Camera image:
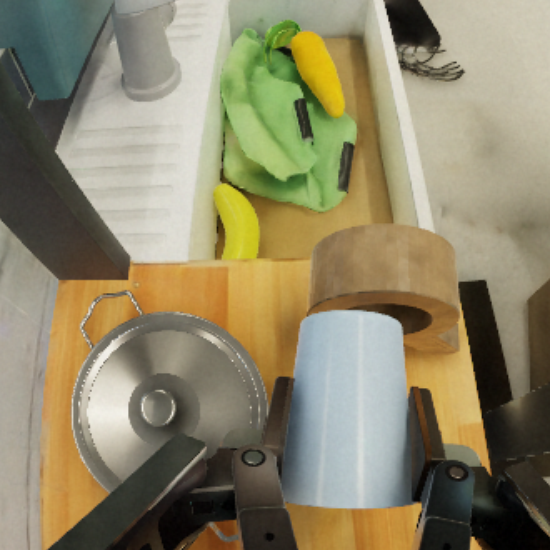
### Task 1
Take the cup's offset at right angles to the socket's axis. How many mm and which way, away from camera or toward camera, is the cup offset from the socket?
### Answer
28.5 mm toward the camera.
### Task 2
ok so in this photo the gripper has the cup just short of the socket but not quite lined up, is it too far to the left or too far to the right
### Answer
too far to the left
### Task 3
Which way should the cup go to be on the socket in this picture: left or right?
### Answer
right
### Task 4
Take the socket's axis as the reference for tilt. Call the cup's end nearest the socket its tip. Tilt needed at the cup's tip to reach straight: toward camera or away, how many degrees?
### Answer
Away, 3°
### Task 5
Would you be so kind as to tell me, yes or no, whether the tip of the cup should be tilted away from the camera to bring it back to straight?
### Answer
Yes
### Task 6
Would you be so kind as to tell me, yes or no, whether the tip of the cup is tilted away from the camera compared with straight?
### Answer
No
